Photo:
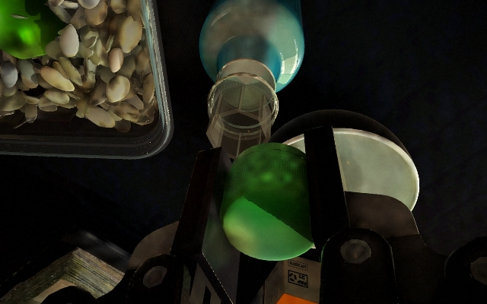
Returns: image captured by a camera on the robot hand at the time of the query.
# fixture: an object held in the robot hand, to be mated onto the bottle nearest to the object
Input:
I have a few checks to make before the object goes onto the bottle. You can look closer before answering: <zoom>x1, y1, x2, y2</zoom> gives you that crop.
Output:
<zoom>160, 54, 410, 304</zoom>
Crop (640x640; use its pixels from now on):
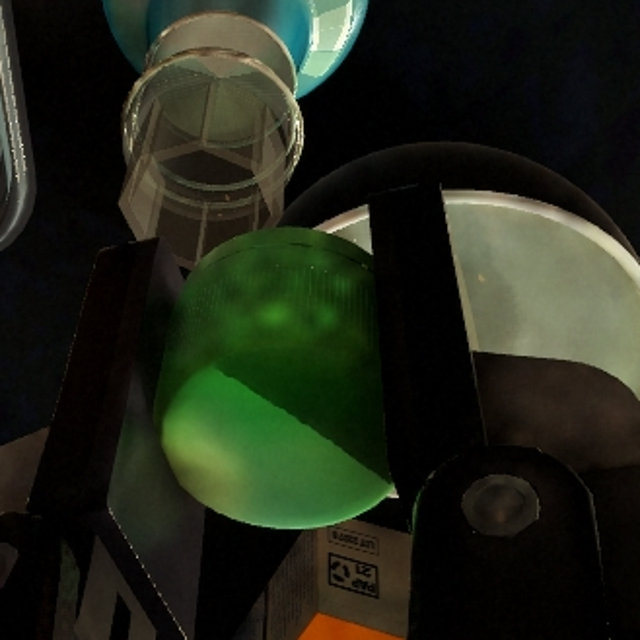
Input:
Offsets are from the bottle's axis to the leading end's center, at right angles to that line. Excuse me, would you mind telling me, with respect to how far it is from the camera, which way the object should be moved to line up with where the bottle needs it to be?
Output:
Farther from the camera
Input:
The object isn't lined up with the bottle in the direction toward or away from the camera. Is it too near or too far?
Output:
Too near
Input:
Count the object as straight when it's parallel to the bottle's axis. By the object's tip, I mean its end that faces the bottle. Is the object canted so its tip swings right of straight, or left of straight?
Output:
Right
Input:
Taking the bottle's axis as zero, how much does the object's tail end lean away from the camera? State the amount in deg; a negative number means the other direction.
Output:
-5
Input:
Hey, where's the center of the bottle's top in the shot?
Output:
[200, 209]
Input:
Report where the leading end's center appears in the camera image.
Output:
[290, 322]
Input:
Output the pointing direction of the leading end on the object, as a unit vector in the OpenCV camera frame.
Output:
[0.10, -0.55, 0.83]
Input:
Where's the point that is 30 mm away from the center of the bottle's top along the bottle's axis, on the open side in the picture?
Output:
[173, 380]
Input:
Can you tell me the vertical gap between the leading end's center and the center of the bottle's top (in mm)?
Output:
20.7 mm
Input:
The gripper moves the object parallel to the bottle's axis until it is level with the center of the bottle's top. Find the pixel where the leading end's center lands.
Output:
[293, 211]
